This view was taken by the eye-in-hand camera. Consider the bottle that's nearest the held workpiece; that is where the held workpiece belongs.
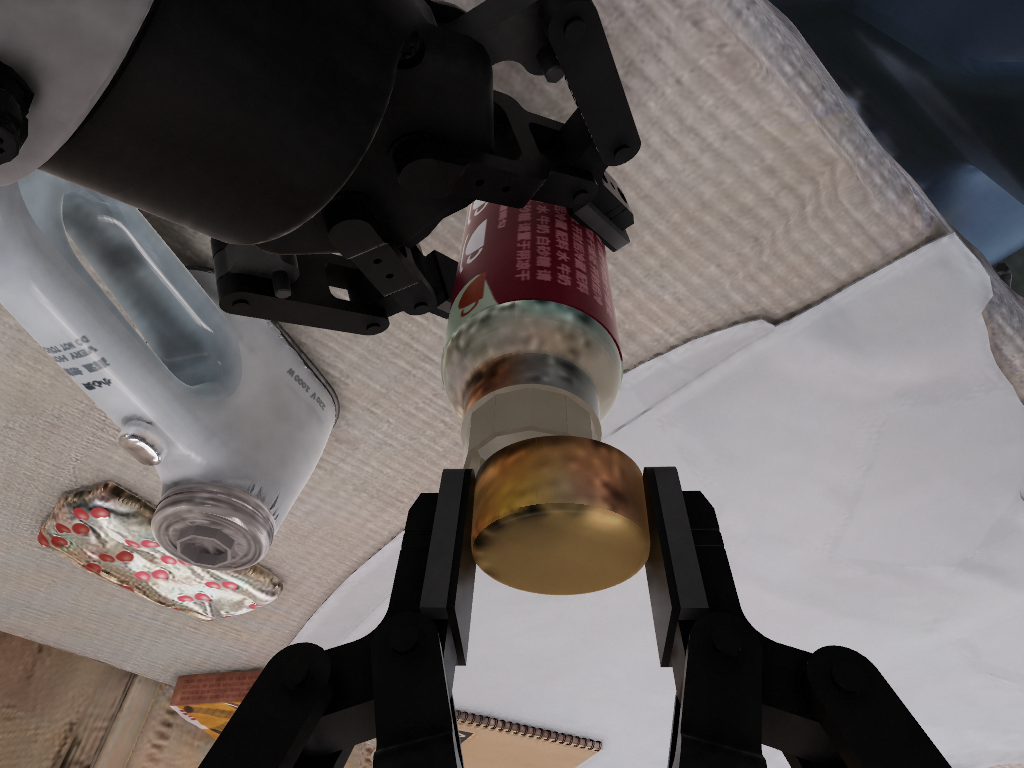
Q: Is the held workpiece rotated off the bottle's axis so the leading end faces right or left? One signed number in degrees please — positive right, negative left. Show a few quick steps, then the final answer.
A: Leading end at x=558, y=487
10 mm back along its center line: x=559, y=523
If it were straight, that would be at x=560, y=521
The difference has a component of 0.8 px left
At about 4.34 px/mm, that's 0.8 / 4.34 = 0.2 mm
Its rear end leans asin(0.2 / 10) = 1° that way, so its leading end points right
Answer: 1

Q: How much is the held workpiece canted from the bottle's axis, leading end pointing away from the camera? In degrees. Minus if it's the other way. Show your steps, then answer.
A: If it were straight, the held workpiece would be seen about 50° from end-on
It's seen about 56° from end-on
Its rear end leans 56 - 50 = 6° farther from the camera, so its leading end points closer to the camera
Answer: -6

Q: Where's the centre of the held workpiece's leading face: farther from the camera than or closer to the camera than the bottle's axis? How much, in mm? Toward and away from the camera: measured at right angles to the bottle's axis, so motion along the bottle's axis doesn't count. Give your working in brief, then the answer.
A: Leading end at x=558, y=487, bottle at x=530, y=475
Gap along the axis ≈ 5.7 mm
Pushed straight on, it lands at x=557, y=469
Its miss has a component of 5.6 px closer to the camera
Scale that way ≈ 2.65 px/mm
Offset = 5.6 / 2.65 = 2.1 mm
Answer: Closer, 2.1 mm
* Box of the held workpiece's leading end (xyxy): [474, 434, 643, 531]
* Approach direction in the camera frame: [0.02, -0.66, 0.75]
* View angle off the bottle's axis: 49°
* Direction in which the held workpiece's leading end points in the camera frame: [0.03, -0.73, 0.69]
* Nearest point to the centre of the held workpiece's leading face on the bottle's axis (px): x=530, y=493
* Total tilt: 5°
